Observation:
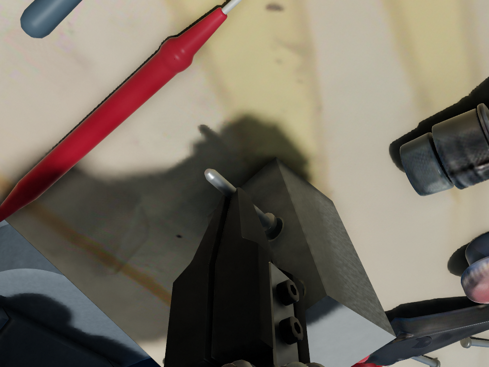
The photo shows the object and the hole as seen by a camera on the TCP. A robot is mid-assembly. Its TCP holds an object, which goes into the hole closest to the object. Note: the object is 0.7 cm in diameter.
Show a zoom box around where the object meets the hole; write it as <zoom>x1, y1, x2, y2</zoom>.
<zoom>190, 160, 300, 270</zoom>
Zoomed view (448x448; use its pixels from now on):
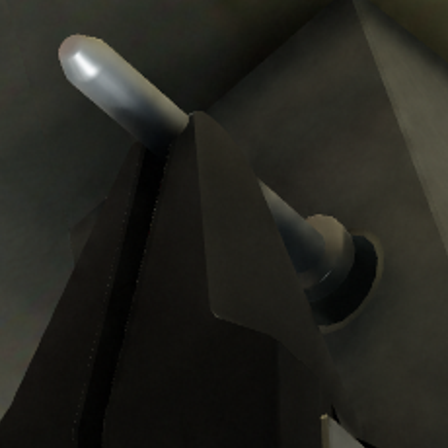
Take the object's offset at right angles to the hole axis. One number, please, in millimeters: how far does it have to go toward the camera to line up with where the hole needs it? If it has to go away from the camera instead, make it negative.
-1 mm
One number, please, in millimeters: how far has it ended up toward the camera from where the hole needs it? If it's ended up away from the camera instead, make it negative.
+1 mm
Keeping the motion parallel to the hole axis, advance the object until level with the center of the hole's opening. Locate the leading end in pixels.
(344, 282)
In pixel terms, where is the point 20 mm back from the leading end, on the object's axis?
(172, 136)
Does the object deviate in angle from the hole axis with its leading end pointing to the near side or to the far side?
Far side
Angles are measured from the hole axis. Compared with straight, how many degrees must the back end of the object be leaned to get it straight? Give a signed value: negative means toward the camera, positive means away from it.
+4°
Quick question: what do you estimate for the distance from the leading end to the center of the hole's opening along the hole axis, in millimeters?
2
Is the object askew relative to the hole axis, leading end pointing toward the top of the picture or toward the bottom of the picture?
Down
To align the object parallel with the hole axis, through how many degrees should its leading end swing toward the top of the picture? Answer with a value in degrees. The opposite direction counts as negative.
6
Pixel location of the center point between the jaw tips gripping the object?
(197, 115)
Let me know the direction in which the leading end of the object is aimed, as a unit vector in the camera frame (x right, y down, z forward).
[0.60, 0.54, 0.59]
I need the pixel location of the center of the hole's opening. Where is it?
(338, 280)
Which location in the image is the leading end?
(326, 270)
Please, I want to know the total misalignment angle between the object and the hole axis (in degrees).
7
